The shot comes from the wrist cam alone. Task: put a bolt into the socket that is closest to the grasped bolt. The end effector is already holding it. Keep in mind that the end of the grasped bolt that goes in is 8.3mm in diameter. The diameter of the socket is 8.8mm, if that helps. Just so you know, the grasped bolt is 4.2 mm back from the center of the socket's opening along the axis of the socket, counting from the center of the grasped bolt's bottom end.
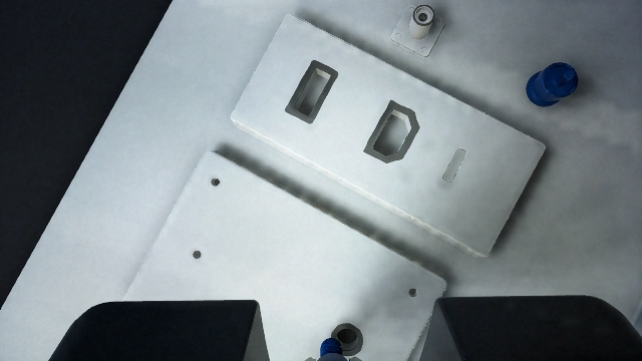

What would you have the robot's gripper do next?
Swing the bolt's rear end 4° to the left and 4° nearer to the camera, pivoting on its leading end. Shift the bolt 5.7 mm to the right and 2.4 mm nearer to the camera. Then push it straight in.
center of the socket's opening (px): (346, 339)
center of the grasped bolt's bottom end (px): (331, 347)
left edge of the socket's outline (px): (335, 338)
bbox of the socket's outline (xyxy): [335, 328, 358, 351]
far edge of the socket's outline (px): (345, 351)
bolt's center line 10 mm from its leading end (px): (331, 358)
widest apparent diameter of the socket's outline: 23 px
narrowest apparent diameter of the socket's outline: 22 px
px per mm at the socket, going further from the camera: 2.6
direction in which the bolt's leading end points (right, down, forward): [0.00, -0.03, 1.00]
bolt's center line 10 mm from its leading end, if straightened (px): (330, 356)
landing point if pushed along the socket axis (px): (331, 344)
